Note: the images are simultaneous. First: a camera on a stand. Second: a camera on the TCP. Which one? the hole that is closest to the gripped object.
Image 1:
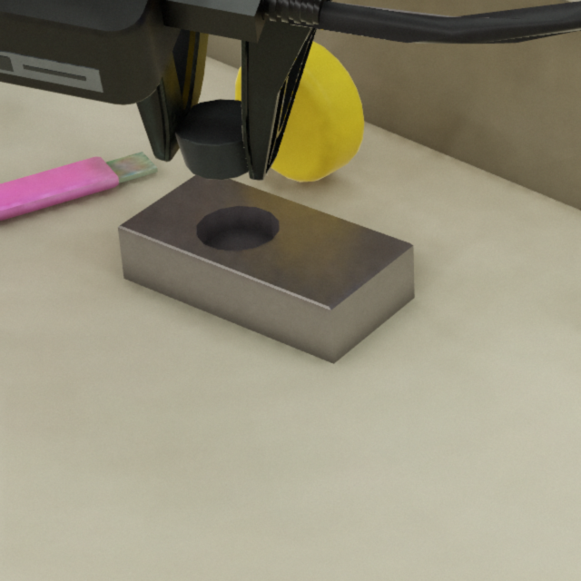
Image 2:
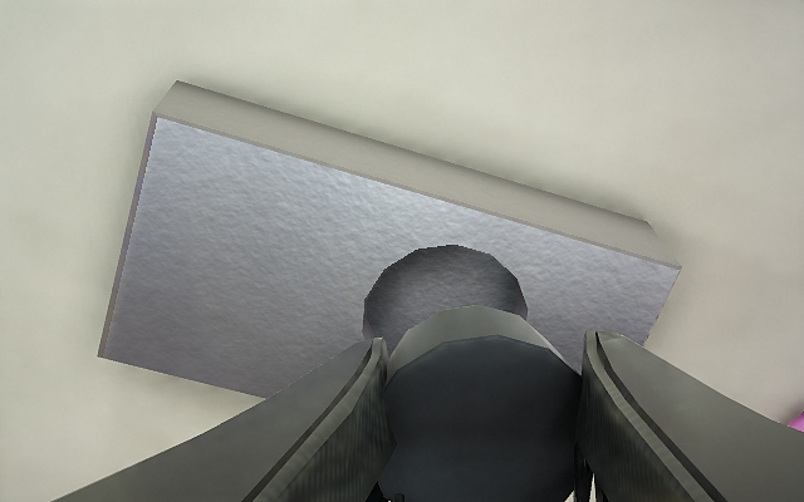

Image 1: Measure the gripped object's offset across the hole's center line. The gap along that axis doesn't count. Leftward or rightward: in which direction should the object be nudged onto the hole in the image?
Rightward
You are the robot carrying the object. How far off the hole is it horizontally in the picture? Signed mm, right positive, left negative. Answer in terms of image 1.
-2.5 mm
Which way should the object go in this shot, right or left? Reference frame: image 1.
It should go right.
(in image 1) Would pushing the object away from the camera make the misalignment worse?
No
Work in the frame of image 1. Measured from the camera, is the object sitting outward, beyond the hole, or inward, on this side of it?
Inward
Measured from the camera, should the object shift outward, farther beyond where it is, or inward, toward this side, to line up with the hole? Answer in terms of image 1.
Outward
